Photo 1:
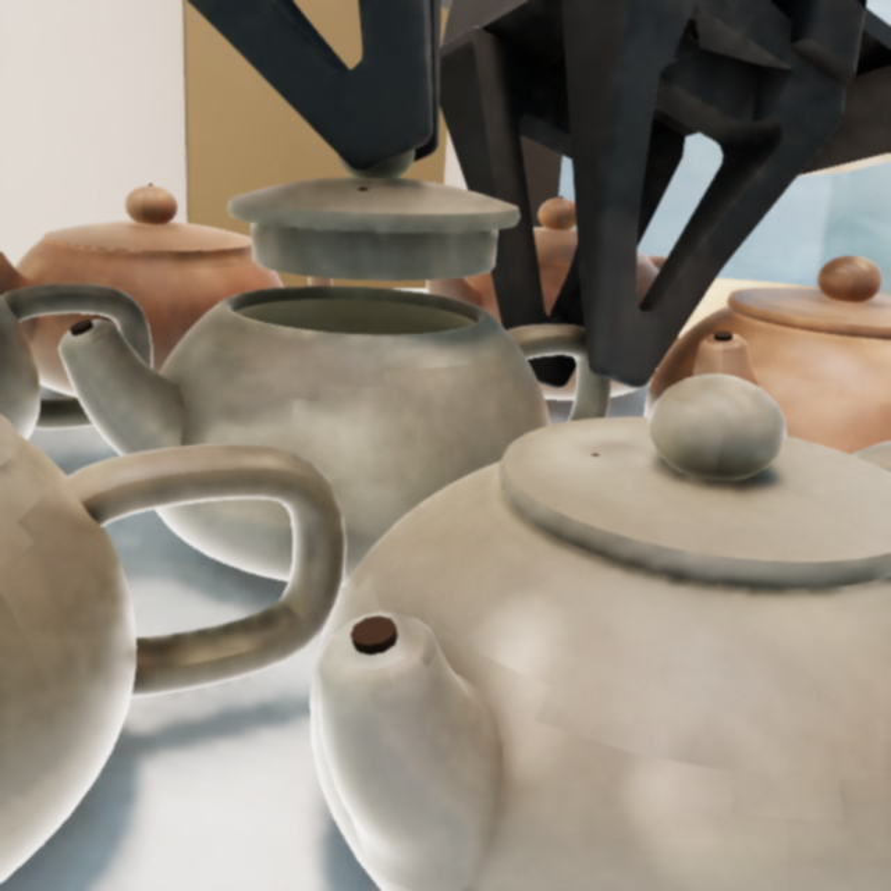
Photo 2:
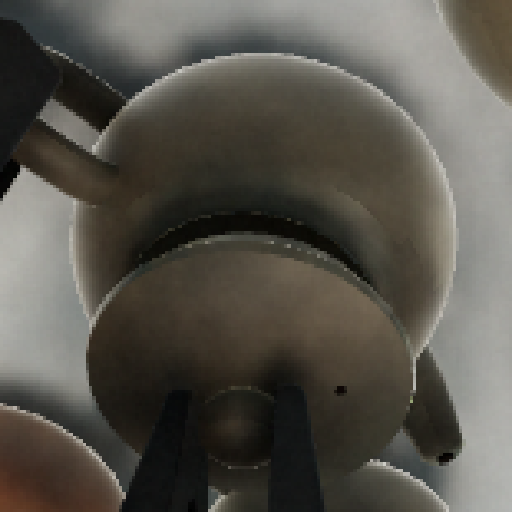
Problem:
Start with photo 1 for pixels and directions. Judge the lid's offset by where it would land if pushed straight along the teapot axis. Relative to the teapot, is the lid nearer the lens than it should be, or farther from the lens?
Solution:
Nearer
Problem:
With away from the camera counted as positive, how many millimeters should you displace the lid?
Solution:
2.8 mm
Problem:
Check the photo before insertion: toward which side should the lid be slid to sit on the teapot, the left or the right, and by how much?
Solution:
The left, 3.0 mm
